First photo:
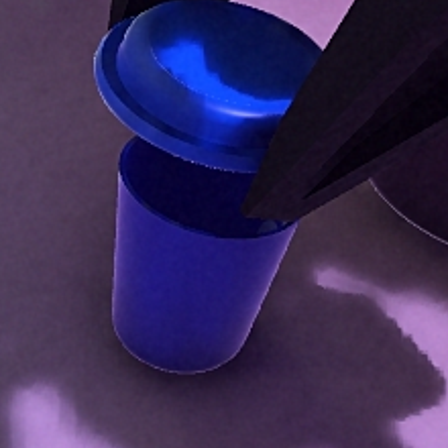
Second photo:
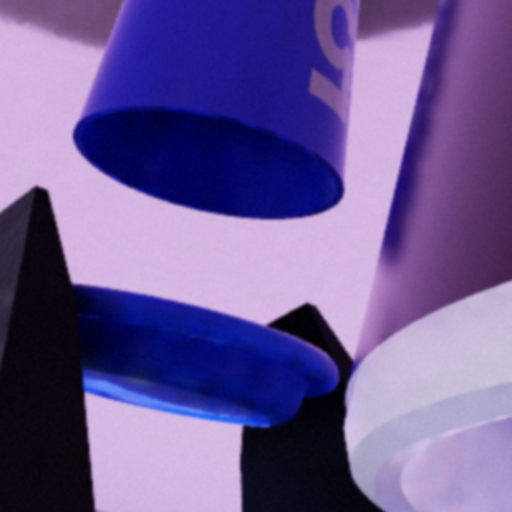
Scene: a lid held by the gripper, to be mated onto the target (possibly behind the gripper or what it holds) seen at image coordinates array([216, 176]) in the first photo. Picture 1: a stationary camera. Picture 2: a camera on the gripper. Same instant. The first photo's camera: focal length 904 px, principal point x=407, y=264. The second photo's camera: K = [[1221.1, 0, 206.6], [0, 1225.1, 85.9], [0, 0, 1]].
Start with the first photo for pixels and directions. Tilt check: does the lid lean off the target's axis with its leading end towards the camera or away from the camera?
away
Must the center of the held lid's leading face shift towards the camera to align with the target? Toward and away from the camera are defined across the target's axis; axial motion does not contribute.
no
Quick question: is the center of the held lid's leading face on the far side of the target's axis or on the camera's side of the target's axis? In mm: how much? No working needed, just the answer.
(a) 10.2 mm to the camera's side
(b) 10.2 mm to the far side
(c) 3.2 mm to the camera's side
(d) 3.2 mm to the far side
c
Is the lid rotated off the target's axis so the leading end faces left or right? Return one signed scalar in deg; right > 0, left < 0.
1
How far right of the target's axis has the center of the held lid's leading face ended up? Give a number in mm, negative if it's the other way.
-1.3
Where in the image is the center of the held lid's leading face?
x=227, y=92
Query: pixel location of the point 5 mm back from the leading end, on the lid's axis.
x=234, y=65
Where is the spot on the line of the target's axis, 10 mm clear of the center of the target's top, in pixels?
x=228, y=126
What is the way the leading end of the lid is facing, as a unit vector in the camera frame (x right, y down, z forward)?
[-0.31, 0.69, 0.65]
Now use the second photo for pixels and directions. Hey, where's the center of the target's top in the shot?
x=207, y=167
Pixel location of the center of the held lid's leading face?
x=166, y=328
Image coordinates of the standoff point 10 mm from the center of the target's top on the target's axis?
x=187, y=252
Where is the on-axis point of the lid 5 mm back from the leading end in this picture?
x=156, y=375
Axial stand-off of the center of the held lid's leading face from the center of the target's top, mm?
17.8 mm
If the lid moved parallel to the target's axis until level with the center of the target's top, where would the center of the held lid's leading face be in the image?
x=200, y=177
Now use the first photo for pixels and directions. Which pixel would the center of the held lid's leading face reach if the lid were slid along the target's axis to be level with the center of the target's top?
x=205, y=186
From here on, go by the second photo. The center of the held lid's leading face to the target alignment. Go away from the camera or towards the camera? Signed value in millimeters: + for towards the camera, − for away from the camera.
3.5
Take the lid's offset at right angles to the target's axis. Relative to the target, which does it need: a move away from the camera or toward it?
toward
